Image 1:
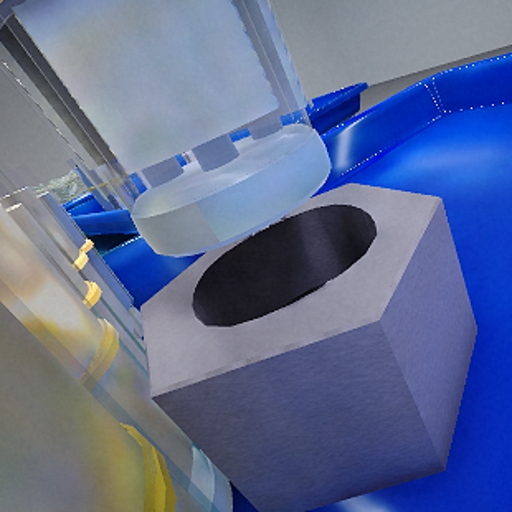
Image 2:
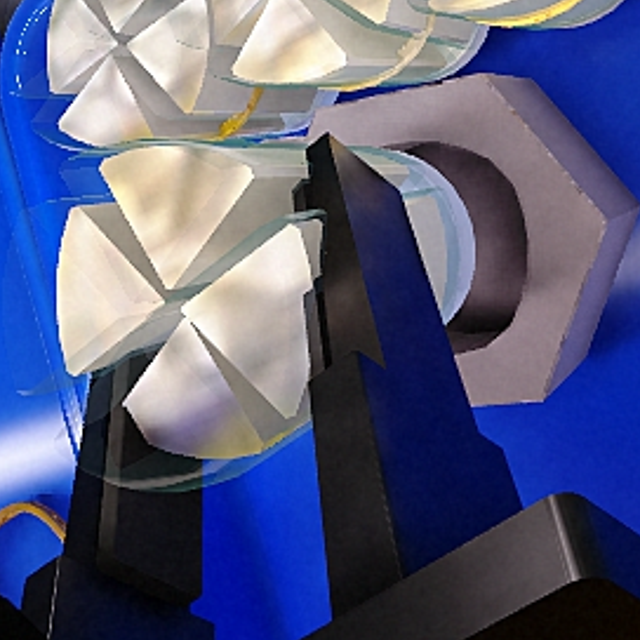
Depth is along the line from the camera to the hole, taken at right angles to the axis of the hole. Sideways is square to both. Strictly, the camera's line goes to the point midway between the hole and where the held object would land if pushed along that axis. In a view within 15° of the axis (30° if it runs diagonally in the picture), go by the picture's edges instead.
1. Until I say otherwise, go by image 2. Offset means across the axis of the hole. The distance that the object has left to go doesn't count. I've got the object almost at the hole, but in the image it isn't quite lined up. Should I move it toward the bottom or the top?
bottom
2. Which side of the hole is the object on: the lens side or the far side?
the far side
